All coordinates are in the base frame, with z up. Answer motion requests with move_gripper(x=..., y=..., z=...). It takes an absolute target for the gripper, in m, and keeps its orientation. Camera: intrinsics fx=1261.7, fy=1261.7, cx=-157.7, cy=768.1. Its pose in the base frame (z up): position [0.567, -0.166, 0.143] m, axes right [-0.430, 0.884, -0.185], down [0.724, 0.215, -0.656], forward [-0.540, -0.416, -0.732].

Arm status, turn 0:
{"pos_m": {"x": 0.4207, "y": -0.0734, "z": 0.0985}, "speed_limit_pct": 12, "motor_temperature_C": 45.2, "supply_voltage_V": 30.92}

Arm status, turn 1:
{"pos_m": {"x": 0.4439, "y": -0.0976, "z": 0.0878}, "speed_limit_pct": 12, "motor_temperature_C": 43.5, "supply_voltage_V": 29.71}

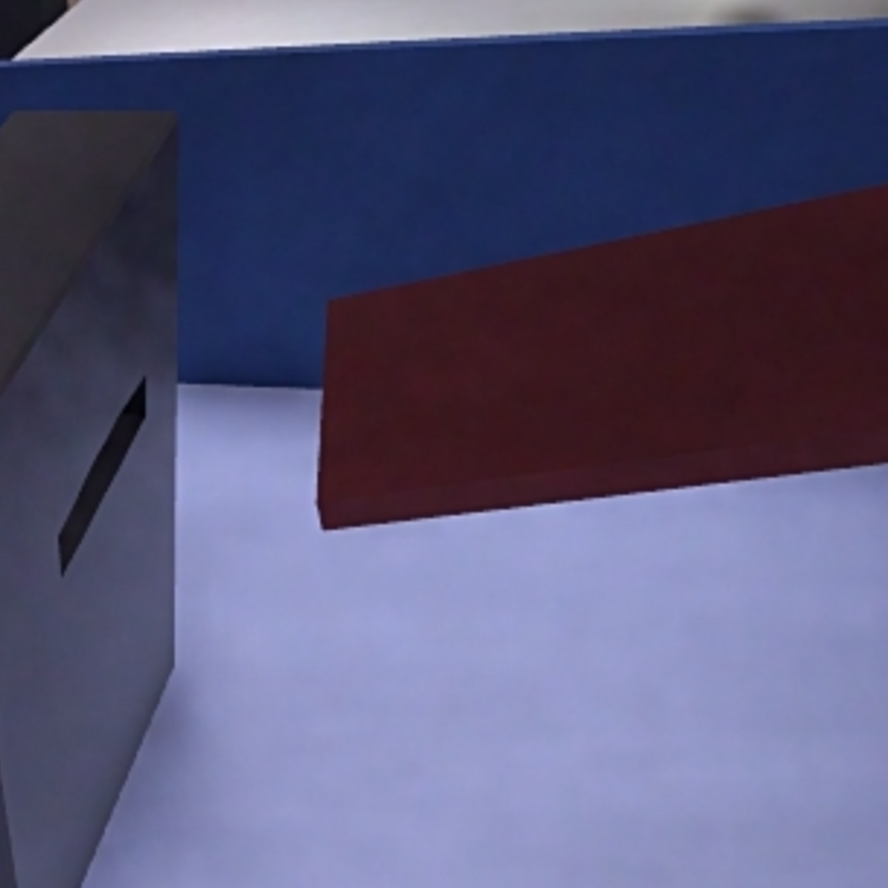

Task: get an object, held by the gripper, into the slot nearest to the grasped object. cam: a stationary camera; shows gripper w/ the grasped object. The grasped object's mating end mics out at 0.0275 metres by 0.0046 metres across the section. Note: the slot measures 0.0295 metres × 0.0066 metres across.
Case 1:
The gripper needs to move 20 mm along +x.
move_gripper(x=0.4639, y=-0.0976, z=0.0878)
